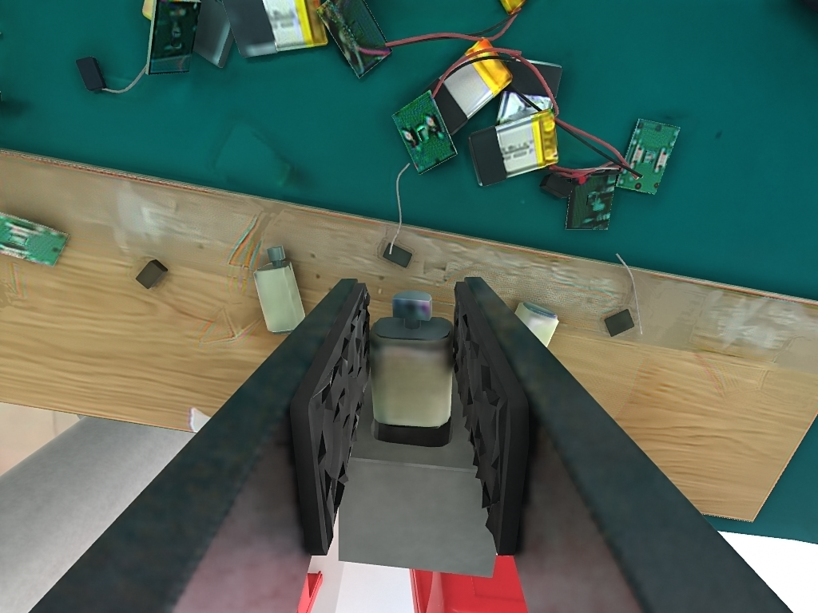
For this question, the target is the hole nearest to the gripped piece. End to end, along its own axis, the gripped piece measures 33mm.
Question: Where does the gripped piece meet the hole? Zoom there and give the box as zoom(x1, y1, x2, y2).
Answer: zoom(260, 260, 530, 530)
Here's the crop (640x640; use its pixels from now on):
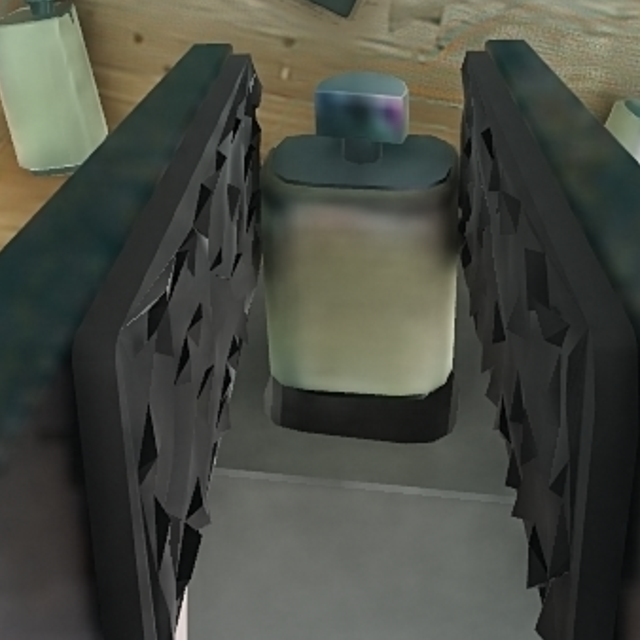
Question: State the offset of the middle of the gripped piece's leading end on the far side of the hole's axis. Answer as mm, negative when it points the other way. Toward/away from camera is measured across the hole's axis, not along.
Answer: 2.0
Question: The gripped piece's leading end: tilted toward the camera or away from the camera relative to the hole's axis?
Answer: Away
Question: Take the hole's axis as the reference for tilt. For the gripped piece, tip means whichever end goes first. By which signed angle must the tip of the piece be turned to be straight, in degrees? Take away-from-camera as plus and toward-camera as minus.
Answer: -6°
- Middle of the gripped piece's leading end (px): (362, 366)
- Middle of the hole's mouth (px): (362, 397)
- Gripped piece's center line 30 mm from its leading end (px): (360, 122)
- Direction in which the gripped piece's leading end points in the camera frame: [0.01, 0.92, 0.40]
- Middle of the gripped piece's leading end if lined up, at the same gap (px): (364, 377)
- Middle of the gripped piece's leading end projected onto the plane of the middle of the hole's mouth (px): (360, 385)
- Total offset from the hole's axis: 2.1 mm
